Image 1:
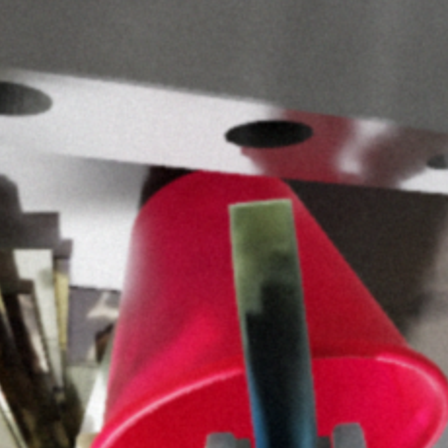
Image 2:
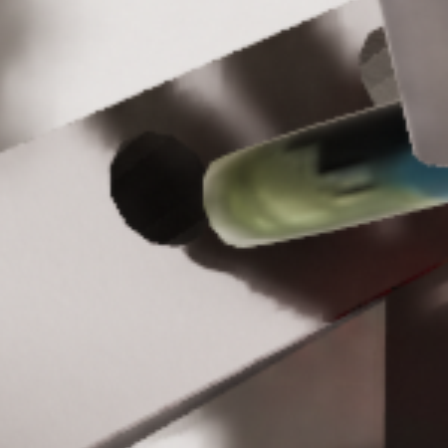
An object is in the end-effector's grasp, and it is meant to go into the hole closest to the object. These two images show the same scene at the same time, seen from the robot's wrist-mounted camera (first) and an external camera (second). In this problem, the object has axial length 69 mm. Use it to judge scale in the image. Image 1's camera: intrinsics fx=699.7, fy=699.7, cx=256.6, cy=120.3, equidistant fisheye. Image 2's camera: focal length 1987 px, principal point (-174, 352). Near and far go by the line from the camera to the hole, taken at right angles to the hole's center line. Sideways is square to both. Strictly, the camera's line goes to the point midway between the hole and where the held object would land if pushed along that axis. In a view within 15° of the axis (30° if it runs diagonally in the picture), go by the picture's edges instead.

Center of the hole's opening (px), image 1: (268, 135)
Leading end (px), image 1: (260, 202)
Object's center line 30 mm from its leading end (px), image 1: (281, 395)
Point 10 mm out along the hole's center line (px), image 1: (270, 203)
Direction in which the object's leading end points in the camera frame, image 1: [-0.11, -0.99, 0.04]
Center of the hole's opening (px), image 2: (162, 189)
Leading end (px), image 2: (233, 201)
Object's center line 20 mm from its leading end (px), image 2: (389, 159)
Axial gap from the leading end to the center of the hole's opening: 8.6 mm
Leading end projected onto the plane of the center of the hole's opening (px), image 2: (192, 229)
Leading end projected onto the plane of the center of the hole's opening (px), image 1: (258, 146)
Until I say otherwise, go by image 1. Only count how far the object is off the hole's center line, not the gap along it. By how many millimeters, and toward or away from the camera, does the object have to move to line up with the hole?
5.2 mm toward the camera.
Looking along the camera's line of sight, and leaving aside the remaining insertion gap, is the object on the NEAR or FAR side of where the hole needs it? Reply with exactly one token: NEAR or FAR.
FAR
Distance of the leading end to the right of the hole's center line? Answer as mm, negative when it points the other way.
-1.5
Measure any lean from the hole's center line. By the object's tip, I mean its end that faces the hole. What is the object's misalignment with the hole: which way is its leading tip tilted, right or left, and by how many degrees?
Left, 5 degrees
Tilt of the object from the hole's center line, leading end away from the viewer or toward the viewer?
Toward
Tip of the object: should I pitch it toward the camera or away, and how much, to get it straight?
Away, 17°
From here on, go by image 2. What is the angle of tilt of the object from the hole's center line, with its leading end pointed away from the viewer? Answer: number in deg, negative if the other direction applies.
-10
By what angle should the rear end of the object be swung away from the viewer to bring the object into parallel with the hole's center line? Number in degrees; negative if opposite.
-10
